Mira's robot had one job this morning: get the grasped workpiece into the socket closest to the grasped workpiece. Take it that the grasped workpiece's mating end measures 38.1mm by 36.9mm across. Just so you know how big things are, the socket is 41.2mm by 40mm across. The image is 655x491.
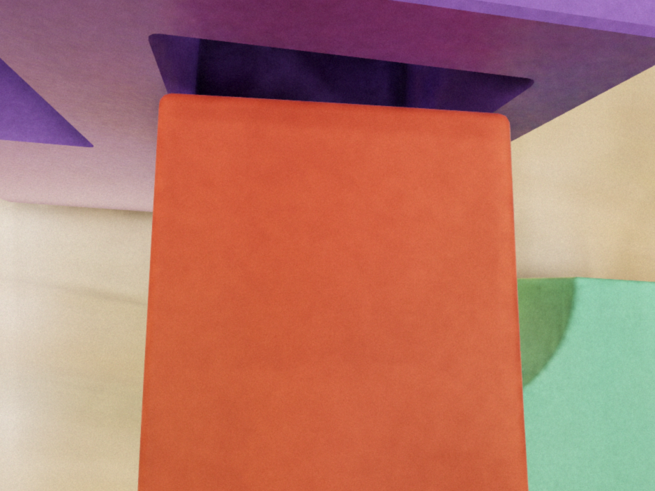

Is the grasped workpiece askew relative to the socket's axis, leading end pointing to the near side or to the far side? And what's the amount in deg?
Far side, 1 deg

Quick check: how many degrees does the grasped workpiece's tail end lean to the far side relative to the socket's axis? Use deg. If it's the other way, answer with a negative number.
-1

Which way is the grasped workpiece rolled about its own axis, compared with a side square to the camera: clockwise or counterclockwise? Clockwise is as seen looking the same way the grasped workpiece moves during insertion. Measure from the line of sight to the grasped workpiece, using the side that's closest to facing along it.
Clockwise

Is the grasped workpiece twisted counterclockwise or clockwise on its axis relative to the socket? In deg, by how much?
Counterclockwise, 2 deg
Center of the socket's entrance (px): [318, 128]
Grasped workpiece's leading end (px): [316, 154]
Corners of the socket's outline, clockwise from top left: [141, 30], [540, 79], [402, 174], [191, 156]
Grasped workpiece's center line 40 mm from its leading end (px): [312, 453]
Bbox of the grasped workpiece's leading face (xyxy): [153, 84, 513, 190]
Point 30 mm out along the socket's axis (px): [308, 343]
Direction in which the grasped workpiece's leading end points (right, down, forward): [0.01, -0.99, 0.14]
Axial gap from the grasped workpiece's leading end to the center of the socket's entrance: 3.8 mm
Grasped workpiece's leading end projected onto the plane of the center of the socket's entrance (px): [317, 128]
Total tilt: 2 deg
